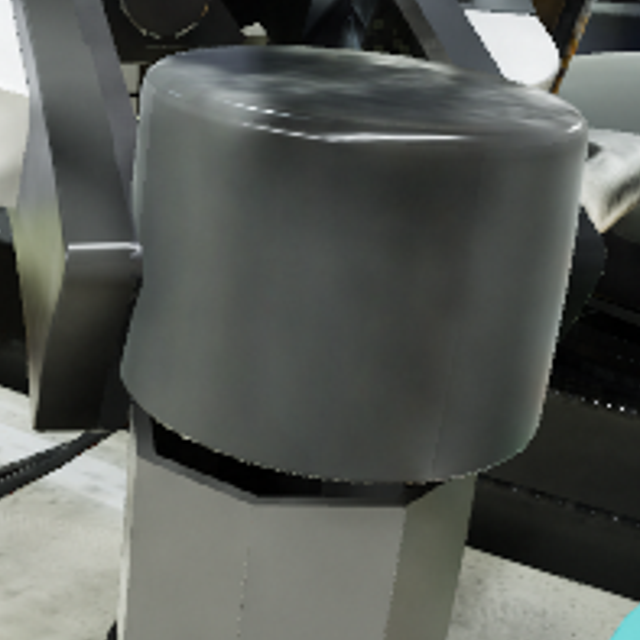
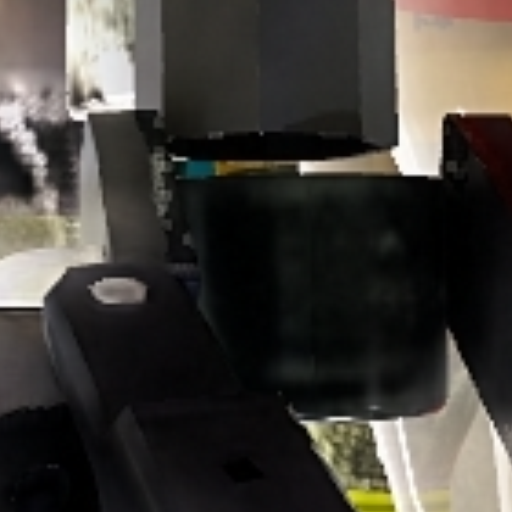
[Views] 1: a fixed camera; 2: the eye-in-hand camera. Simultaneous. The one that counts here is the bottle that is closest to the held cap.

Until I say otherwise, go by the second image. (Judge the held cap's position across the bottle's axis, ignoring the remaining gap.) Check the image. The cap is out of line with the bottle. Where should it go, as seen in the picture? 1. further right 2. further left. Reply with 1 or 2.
2

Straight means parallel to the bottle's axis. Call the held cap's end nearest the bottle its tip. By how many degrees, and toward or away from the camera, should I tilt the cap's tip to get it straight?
4 degrees, away from the camera.
